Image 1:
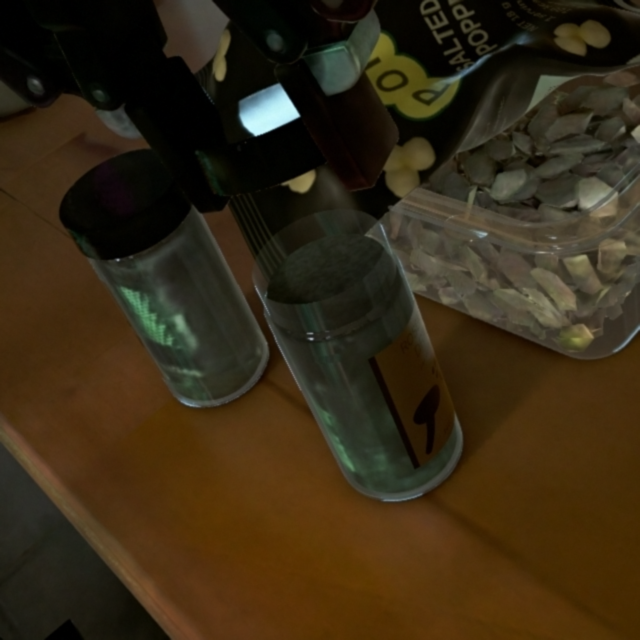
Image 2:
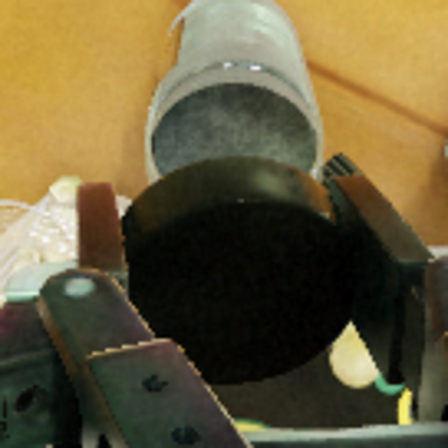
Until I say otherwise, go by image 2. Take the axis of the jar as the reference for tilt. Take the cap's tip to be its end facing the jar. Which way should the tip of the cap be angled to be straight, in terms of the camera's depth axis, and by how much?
Away from the camera, 12°

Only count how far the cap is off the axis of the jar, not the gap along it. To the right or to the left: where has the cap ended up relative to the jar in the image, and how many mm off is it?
To the left, 1.5 mm

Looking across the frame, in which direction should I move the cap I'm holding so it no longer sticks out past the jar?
To the right.

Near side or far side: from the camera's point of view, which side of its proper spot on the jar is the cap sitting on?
Far side

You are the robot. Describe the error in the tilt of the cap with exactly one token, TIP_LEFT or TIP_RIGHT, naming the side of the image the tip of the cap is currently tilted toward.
TIP_LEFT
